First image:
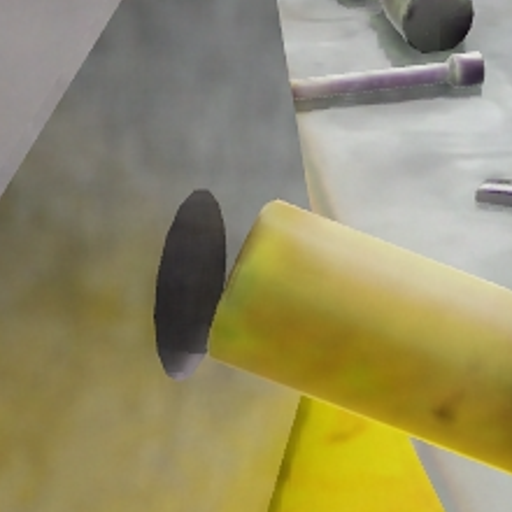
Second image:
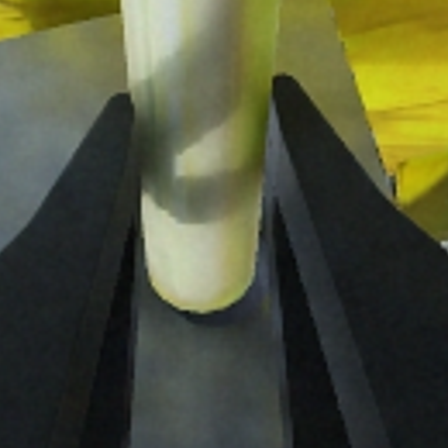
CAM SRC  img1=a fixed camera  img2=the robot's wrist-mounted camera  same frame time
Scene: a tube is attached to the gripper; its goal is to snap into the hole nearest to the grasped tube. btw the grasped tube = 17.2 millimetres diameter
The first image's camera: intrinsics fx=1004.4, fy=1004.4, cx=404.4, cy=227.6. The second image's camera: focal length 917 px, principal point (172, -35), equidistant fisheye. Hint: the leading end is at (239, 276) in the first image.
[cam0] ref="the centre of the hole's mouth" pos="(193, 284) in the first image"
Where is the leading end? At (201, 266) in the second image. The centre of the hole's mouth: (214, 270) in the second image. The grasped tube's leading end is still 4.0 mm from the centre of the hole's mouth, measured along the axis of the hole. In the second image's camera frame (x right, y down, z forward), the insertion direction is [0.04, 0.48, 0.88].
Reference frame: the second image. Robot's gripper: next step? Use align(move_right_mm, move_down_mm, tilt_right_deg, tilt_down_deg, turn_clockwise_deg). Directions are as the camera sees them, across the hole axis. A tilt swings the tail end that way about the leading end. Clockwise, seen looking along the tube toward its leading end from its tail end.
align(2.1, 0.1, -1, 18, 0)
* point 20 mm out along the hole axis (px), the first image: (389, 307)
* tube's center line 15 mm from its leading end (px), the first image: (377, 330)
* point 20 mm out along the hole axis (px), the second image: (214, 248)
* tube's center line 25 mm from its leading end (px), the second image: (201, 183)
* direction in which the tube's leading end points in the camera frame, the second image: [0.02, 0.73, 0.69]
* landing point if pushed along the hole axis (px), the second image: (201, 270)
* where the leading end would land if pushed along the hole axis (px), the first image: (201, 272)
